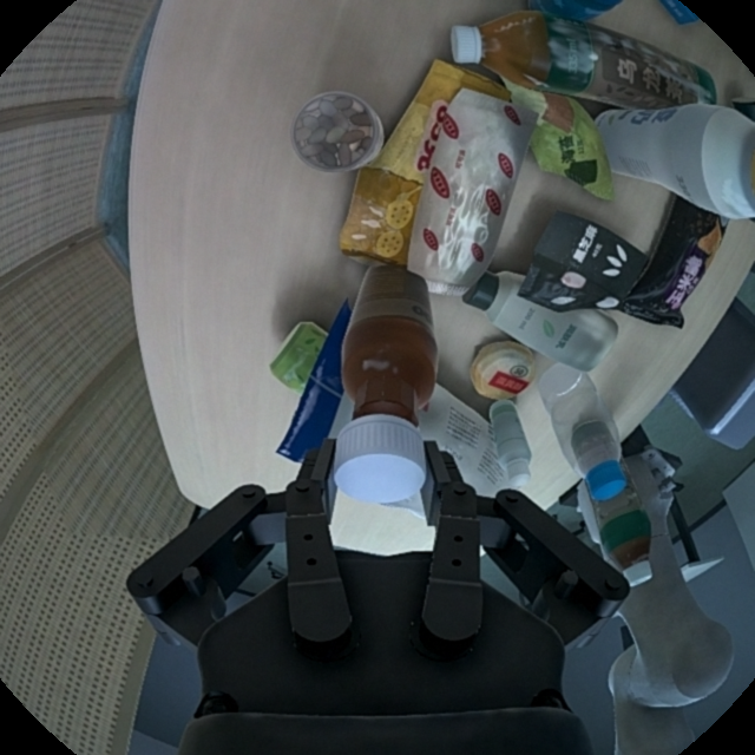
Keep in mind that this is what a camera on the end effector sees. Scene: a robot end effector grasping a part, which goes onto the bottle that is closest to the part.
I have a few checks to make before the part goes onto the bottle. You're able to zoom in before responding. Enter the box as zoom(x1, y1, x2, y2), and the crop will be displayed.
zoom(290, 330, 430, 470)
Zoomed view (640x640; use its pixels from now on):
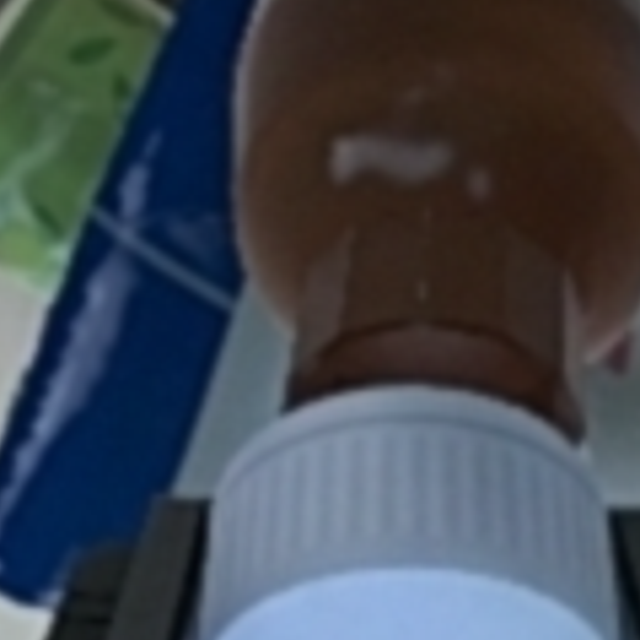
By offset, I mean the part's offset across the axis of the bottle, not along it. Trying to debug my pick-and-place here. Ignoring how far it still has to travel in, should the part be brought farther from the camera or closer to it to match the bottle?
Farther
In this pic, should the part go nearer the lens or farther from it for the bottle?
Farther
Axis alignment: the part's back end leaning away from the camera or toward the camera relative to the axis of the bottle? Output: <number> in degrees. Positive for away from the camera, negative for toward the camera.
0
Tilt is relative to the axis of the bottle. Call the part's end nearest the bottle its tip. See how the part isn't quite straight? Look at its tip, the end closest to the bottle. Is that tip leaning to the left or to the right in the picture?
Left
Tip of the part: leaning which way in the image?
Left
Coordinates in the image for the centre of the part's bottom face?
[408, 517]
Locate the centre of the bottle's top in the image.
[430, 431]
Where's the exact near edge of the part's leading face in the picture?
[420, 378]
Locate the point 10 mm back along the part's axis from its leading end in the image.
[408, 598]
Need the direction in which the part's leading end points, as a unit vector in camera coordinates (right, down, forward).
[0.00, -0.62, 0.78]
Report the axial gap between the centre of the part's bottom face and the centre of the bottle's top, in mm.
15 mm
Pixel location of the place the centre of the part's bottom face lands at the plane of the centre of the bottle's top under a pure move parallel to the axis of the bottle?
[419, 409]
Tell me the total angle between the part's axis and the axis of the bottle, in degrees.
4 deg
